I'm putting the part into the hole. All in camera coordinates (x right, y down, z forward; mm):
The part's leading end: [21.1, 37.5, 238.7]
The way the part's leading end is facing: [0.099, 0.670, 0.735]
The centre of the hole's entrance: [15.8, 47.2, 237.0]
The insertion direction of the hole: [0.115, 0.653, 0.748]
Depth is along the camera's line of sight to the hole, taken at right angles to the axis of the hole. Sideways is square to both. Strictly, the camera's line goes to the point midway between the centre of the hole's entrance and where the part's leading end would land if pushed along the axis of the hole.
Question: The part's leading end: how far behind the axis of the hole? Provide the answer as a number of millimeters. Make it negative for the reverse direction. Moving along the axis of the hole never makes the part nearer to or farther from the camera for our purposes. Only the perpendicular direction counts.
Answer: 8.2
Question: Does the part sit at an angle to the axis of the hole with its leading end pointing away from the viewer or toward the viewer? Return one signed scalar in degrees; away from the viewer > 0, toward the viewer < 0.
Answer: -1
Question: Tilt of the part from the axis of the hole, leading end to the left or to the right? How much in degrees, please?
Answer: 1° left
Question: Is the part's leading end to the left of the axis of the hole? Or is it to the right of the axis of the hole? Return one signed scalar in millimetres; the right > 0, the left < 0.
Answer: 6.3
